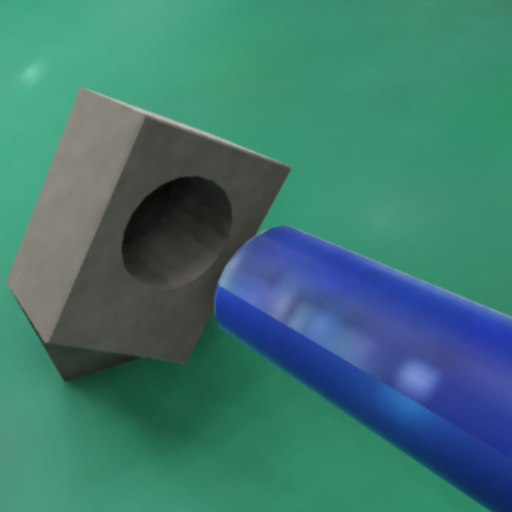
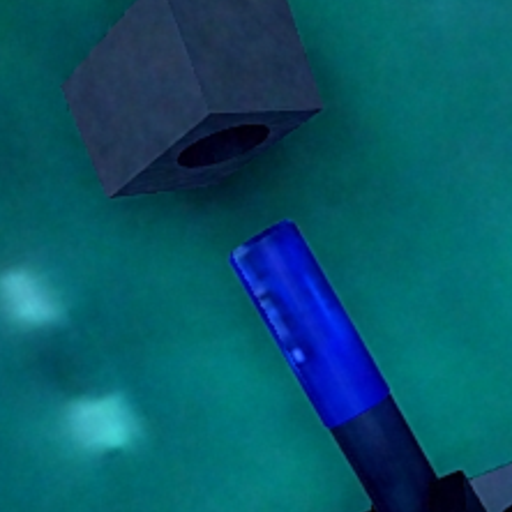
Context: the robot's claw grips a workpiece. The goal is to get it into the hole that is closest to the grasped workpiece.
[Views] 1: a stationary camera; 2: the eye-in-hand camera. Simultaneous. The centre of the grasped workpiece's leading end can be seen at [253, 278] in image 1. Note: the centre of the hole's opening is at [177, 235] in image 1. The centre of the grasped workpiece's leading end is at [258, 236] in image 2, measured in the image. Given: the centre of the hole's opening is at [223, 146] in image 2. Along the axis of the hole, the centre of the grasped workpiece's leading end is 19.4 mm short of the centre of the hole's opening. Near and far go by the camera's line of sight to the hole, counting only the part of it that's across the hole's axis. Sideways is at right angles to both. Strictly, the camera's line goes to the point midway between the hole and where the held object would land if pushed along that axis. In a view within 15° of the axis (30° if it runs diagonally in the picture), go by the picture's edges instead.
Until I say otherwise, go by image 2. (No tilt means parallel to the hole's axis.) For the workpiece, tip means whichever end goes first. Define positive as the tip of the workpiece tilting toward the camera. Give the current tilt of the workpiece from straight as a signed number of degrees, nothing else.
6.0
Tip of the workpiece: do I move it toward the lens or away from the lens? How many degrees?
Away from the lens, 6.0°
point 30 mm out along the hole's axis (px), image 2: [276, 287]
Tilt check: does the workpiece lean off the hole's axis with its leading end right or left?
left
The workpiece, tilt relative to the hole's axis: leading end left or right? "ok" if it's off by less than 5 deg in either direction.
left
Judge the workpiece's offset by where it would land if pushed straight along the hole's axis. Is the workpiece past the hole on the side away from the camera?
No
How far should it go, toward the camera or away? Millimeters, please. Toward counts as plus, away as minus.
-2.0 mm
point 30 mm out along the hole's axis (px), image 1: [310, 330]
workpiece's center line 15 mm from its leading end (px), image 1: [357, 334]
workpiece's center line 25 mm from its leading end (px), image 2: [319, 341]
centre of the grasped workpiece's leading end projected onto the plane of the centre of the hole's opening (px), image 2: [223, 143]
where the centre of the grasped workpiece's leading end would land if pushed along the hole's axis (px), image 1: [176, 225]
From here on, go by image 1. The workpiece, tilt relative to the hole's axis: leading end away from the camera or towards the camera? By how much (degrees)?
10.5 deg towards
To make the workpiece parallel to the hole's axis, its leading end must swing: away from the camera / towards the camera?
away
